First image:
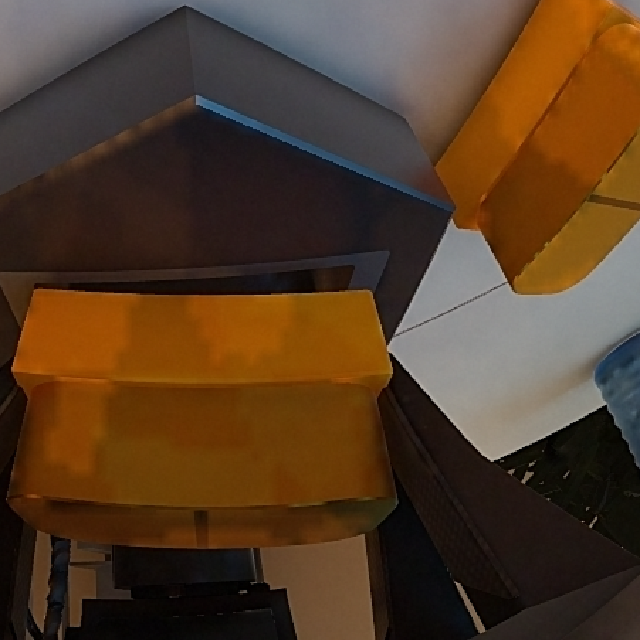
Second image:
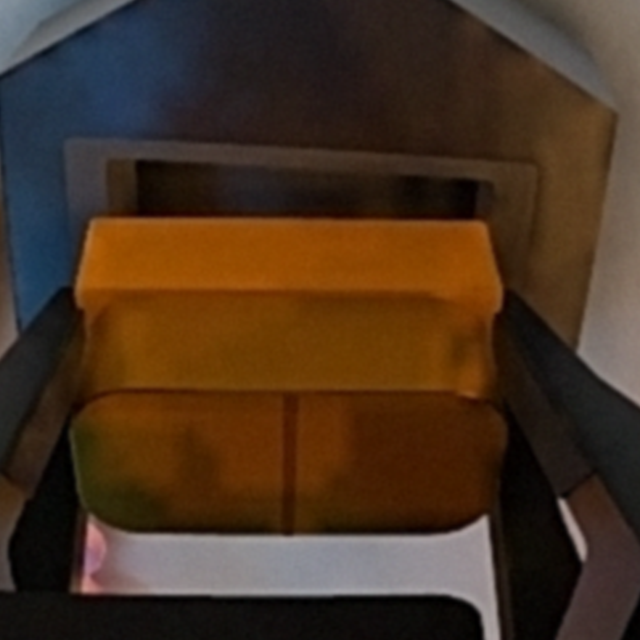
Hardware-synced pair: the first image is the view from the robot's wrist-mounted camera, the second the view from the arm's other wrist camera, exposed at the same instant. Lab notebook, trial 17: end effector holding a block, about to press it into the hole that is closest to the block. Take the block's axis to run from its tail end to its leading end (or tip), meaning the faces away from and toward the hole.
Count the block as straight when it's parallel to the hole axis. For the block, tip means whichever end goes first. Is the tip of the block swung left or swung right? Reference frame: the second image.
It's swung left.
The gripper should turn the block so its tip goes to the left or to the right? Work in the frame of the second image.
So the tip goes to the right.
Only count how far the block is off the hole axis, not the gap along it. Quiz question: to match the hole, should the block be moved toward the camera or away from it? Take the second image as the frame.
Toward it
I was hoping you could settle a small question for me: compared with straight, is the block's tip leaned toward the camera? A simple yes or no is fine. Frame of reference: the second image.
Yes
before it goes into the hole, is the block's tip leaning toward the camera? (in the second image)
yes
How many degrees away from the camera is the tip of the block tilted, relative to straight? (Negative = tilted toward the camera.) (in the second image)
-5°
